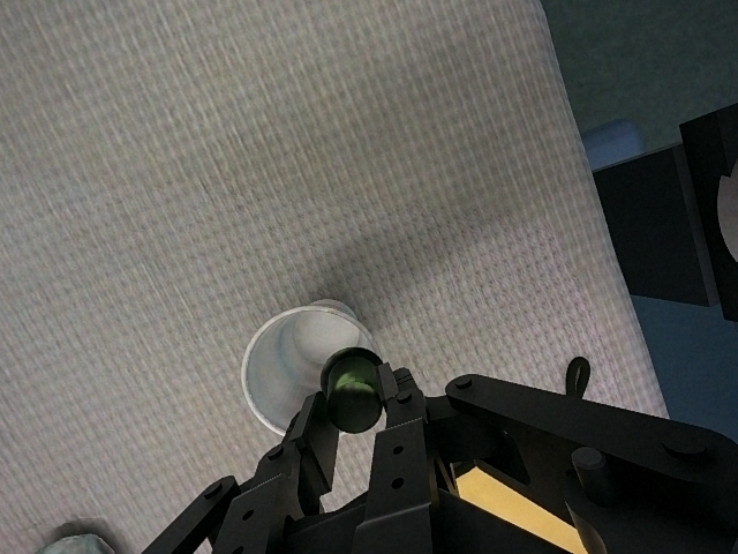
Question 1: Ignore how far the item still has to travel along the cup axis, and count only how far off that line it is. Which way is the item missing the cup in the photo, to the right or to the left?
It's missing it to the right.
